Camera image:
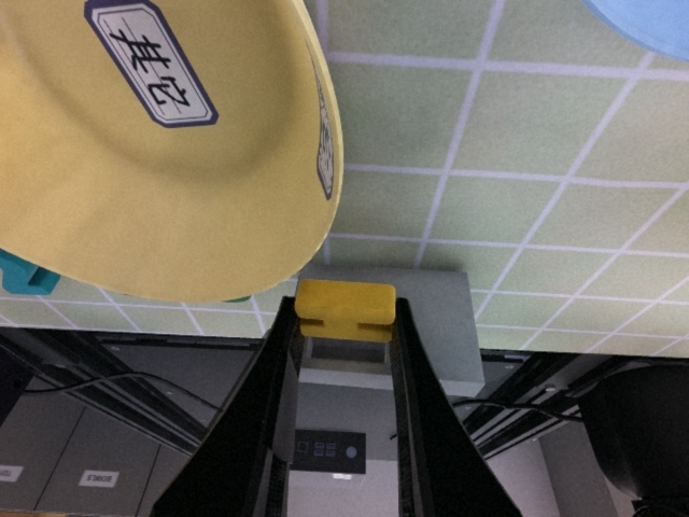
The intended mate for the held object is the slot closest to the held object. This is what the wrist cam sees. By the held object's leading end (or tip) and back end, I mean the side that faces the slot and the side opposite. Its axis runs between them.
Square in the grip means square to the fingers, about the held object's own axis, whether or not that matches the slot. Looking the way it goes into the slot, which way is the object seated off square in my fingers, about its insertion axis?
Clockwise
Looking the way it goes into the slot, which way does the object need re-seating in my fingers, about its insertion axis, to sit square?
Counterclockwise
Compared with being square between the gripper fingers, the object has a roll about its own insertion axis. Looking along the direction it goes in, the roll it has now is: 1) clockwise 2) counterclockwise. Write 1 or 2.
1
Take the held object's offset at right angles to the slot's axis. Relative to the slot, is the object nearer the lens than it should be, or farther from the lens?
Nearer
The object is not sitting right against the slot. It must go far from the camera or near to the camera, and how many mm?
Far from the camera, by 1.8 mm.
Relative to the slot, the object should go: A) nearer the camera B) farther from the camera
B
